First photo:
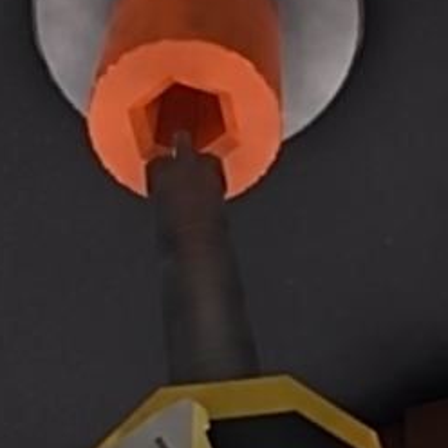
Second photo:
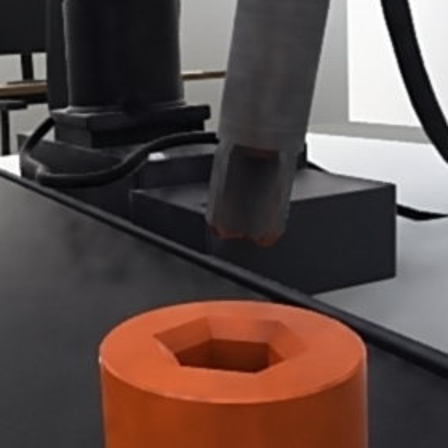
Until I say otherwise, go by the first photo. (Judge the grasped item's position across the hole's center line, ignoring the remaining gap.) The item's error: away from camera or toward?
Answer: Toward the camera.

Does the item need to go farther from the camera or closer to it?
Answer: Farther from the camera, by 2.2 mm.

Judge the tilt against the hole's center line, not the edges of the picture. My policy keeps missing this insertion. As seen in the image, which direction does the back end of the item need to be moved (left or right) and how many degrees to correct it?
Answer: Left, 6 degrees

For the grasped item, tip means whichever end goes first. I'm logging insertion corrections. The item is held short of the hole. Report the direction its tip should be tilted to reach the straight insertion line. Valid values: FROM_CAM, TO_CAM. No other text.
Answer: TO_CAM
